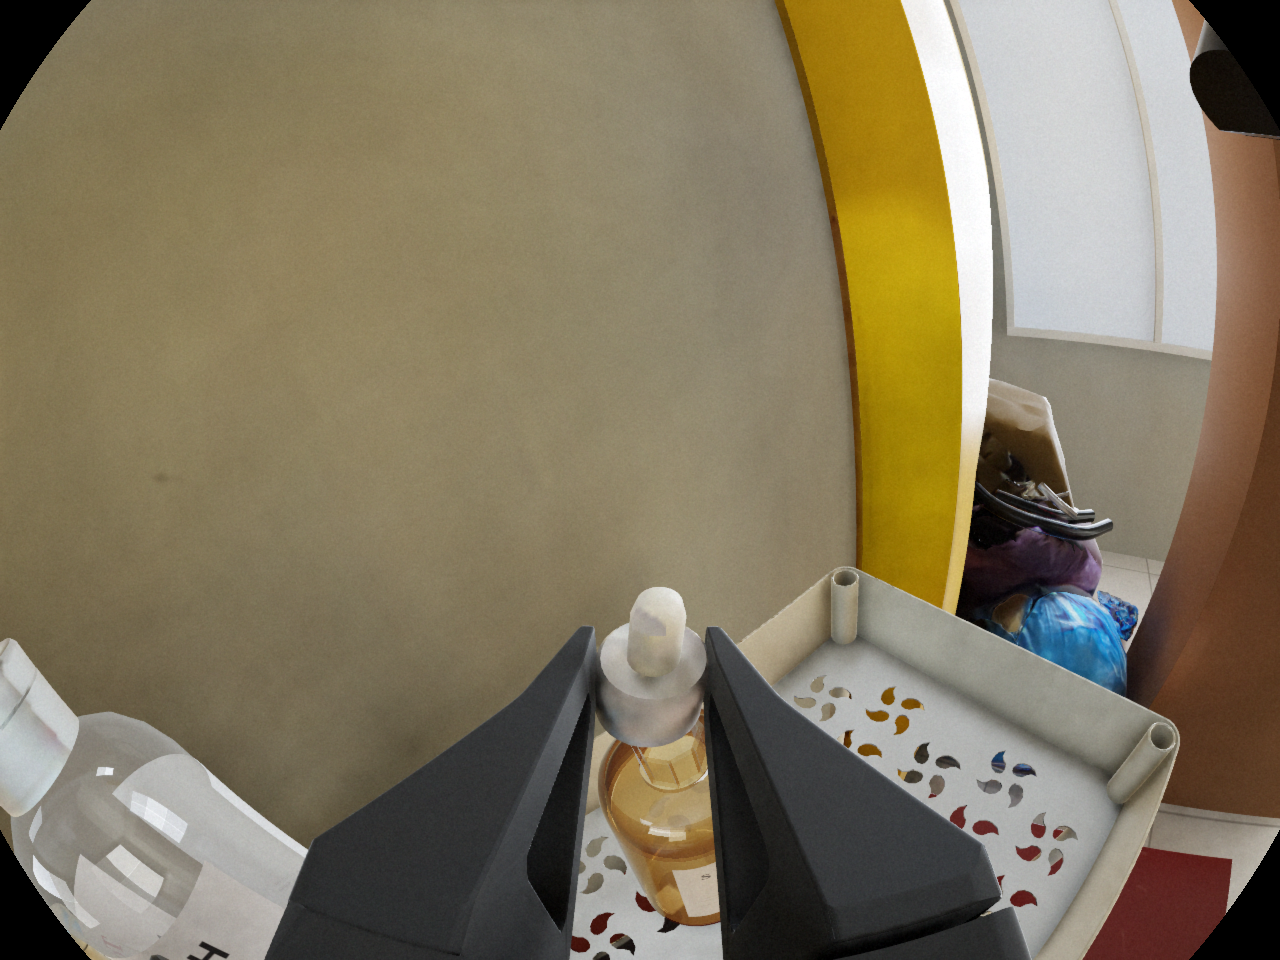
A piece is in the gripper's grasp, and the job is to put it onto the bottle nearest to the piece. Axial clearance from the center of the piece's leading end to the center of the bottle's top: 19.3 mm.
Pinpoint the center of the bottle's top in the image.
x=666, y=733

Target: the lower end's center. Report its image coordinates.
x=648, y=701

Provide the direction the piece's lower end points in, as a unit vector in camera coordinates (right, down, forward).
[0.01, 0.86, 0.52]

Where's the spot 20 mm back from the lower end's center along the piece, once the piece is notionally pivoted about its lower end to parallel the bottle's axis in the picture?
x=627, y=642

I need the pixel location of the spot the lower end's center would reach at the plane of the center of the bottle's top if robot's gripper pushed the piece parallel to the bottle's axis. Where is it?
x=664, y=746

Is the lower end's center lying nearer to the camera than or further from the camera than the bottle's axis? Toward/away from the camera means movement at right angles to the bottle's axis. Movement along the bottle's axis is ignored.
nearer

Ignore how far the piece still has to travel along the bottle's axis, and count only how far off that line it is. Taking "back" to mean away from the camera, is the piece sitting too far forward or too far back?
too far forward

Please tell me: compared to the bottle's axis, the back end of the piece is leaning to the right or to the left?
right

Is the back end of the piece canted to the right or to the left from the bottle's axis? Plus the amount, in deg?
11° right

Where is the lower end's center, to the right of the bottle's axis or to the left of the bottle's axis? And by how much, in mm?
1.5 mm left

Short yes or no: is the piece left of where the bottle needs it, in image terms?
Yes

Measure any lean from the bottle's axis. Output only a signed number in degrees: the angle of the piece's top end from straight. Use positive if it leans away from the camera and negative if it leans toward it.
-8

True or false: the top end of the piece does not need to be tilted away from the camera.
False
